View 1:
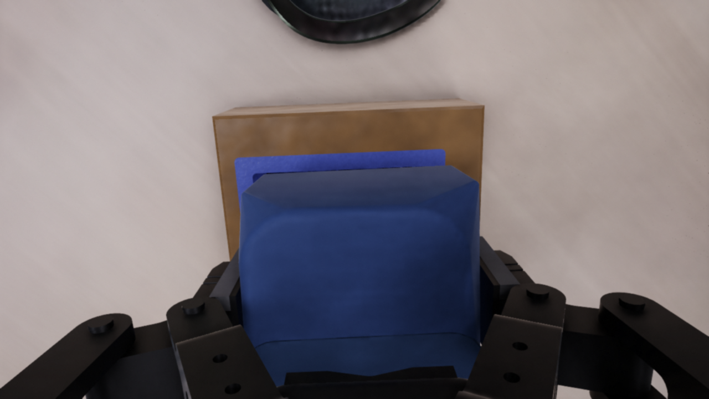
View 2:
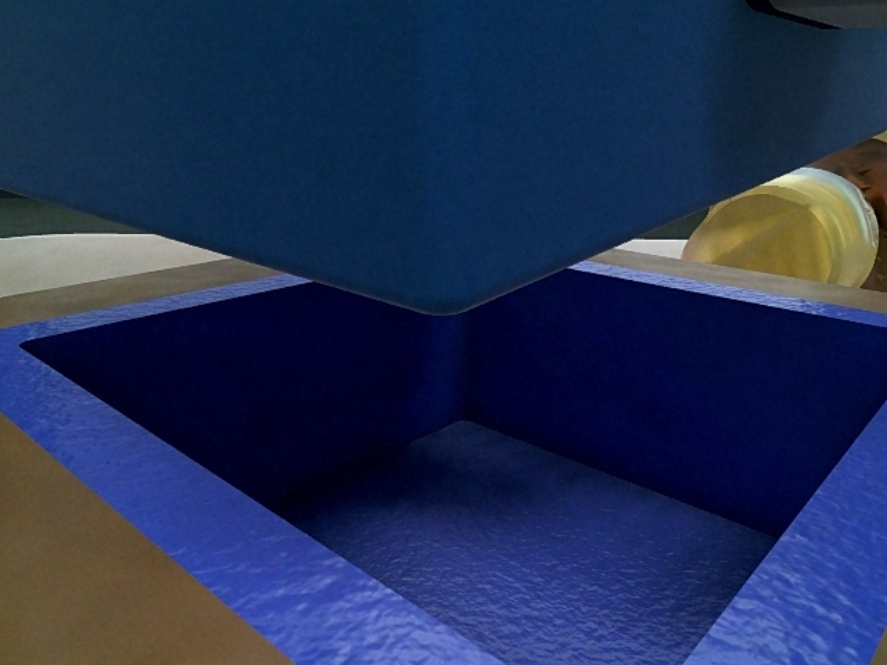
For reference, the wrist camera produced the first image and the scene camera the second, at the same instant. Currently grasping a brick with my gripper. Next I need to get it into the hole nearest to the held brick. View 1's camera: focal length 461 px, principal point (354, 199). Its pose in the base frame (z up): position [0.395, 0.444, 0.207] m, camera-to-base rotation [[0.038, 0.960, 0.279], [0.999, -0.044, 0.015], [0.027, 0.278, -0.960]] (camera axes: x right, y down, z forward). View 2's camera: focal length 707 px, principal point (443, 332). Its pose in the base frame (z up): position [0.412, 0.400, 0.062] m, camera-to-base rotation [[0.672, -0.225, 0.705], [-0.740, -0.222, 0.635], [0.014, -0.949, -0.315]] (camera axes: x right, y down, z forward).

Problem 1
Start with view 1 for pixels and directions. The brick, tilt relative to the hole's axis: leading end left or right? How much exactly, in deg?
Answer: right, 1 degree
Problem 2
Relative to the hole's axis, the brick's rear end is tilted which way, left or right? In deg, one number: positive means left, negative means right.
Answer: +1
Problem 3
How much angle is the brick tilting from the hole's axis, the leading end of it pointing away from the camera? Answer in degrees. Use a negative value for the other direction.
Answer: +4
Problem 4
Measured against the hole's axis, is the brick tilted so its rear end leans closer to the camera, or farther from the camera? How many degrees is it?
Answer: closer, 4 degrees
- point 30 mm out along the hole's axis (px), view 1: (345, 289)
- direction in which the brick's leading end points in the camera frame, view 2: [0.03, 0.93, 0.37]
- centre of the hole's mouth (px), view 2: (494, 340)
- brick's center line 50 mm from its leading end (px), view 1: (367, 331)
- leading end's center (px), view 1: (361, 262)
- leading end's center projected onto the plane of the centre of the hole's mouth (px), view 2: (422, 336)
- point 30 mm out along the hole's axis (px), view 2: (506, 20)
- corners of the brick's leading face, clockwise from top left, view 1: (261, 173), (453, 164), (453, 343), (277, 352)
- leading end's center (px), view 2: (423, 150)
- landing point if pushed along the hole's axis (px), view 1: (359, 243)
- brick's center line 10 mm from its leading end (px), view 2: (418, 35)
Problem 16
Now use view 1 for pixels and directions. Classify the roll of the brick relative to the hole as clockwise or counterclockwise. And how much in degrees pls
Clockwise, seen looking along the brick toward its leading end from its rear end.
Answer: 0 degrees
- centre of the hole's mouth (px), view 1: (344, 253)
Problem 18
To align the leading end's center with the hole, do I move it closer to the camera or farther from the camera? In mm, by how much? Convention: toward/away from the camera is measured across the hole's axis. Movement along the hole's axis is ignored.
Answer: farther, 4 mm
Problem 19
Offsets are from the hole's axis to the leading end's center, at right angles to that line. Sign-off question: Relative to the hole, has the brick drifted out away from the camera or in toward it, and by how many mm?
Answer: In toward the camera, 4 mm
